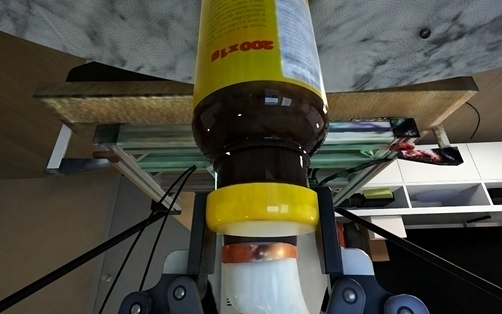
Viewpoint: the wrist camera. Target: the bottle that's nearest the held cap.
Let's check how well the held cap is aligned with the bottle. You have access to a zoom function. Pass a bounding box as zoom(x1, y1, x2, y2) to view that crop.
zoom(200, 120, 360, 280)
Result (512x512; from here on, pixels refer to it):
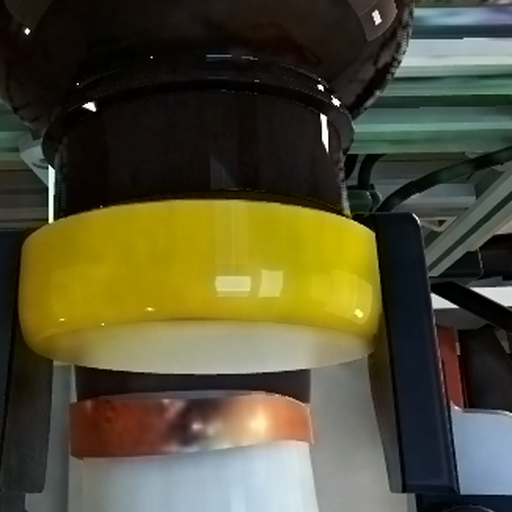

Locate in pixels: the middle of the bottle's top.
(200, 241)

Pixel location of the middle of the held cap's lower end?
(200, 256)

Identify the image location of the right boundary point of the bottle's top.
(351, 235)

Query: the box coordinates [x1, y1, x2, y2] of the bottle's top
[54, 191, 352, 277]

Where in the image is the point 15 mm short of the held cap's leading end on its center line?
(202, 353)

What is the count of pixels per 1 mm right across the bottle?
6.0

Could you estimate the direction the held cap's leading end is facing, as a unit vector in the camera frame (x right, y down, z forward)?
[0.01, -0.91, 0.42]

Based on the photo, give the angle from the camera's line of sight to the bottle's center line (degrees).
74 degrees

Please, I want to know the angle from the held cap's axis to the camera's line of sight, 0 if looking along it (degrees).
75 degrees

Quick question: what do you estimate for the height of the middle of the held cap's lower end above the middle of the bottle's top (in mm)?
3.5 mm

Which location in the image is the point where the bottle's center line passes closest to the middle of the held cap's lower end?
(201, 262)

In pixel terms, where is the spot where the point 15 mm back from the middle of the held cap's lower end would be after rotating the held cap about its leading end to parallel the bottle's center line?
(205, 352)

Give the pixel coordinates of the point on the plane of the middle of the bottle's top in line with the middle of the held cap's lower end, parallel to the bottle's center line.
(199, 234)

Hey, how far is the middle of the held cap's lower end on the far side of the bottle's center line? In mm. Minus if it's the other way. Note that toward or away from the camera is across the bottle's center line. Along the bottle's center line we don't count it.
-3.9

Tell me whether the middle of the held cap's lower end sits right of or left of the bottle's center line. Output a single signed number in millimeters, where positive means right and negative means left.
-0.1

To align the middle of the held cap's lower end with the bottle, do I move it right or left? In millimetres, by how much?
Right, 0.1 mm

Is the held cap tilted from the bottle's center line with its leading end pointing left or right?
Right

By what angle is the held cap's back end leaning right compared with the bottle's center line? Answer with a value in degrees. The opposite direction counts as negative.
-2
